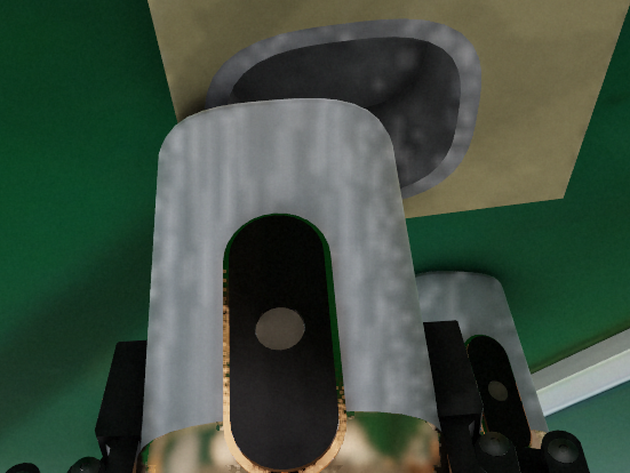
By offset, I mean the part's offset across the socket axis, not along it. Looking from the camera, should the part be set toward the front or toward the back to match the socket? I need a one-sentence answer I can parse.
It should be set toward the front.
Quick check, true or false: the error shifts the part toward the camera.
False
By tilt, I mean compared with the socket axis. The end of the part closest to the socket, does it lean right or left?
It leans right.
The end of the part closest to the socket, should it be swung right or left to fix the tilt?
It should be swung left.
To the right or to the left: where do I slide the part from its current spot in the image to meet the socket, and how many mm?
To the right, 15.7 mm
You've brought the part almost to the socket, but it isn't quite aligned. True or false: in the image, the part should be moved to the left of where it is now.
False
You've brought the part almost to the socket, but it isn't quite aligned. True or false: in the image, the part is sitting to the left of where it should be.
True
